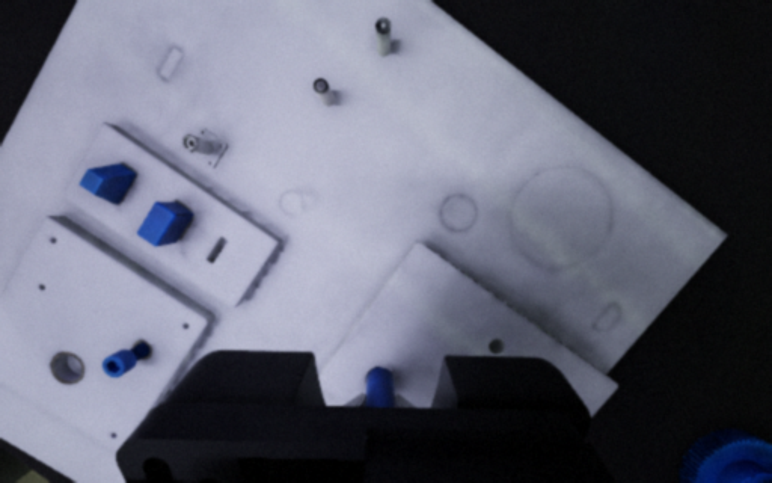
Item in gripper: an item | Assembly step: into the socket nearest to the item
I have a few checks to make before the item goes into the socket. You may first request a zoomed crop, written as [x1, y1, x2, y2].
[310, 280, 470, 440]
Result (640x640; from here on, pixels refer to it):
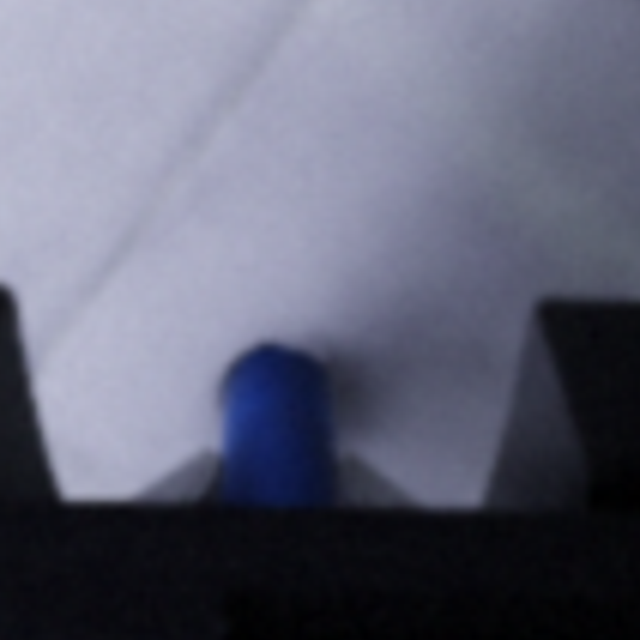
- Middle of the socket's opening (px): [277, 397]
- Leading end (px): [280, 394]
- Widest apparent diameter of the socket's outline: 112 px
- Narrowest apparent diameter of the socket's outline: 104 px
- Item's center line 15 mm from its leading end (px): [278, 462]
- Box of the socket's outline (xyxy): [221, 345, 332, 448]
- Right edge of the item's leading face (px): [334, 397]
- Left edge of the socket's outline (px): [220, 395]
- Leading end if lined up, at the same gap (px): [276, 404]
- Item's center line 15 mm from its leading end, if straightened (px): [277, 461]

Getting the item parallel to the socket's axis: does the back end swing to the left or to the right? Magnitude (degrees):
0 degrees
